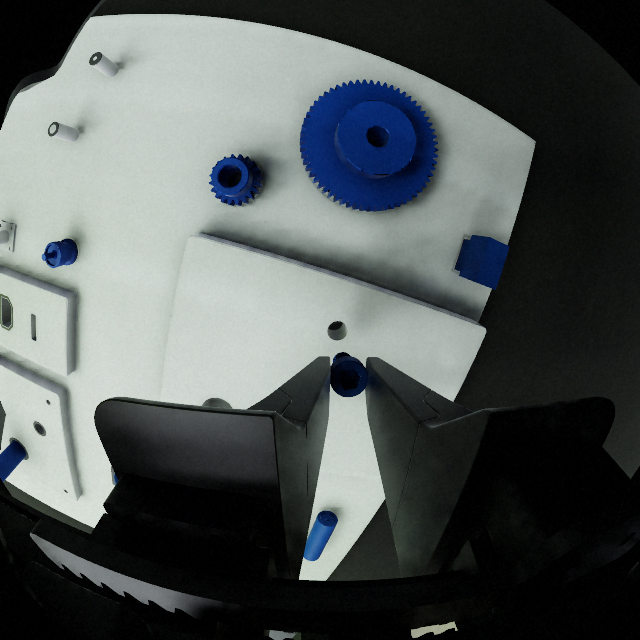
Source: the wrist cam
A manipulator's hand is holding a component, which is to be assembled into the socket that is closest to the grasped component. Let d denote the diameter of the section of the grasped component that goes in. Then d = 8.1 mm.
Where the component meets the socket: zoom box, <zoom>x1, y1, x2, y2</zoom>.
<zoom>260, 310, 390, 440</zoom>
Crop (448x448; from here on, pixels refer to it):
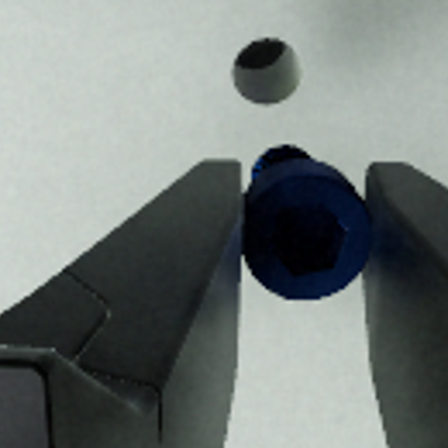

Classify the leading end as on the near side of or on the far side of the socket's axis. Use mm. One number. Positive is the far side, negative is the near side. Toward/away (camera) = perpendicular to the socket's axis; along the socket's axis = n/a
7

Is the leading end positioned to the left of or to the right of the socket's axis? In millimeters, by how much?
2 mm left

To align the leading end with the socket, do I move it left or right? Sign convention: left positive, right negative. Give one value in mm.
-2

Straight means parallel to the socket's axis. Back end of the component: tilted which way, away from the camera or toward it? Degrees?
Toward the camera, 13°
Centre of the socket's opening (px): x=267, y=72
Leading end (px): x=284, y=177
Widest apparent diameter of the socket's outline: 69 px
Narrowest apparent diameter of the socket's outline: 64 px
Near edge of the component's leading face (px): x=272, y=145
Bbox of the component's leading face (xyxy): [250, 143, 317, 210]
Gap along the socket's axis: 16 mm
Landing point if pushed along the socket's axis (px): x=267, y=127
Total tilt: 13°
